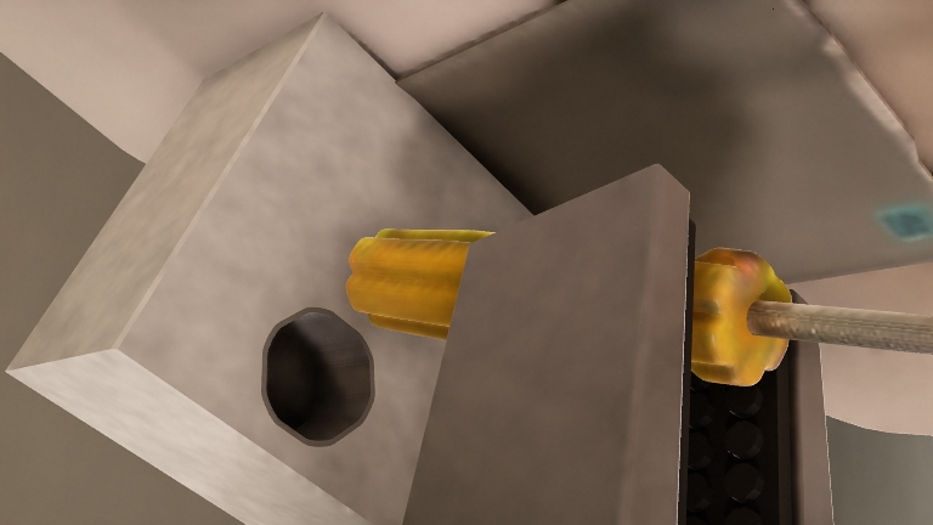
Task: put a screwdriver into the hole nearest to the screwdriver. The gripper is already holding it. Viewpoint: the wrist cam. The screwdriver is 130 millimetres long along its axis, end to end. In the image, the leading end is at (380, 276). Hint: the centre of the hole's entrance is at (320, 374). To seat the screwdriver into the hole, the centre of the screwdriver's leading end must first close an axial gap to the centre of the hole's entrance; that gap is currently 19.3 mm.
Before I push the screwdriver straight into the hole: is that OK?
Not yet. Tilt the screwdriver's back end 10 deg toward the top of the picture and 6 deg away from the viewer, pivoting on its leading end. Move the screwdriver 11.4 mm toward the bottom of the picture. Then push it straight in.
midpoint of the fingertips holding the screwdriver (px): (641, 307)
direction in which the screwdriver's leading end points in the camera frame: [-0.61, -0.04, 0.79]
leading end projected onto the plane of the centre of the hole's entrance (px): (296, 295)
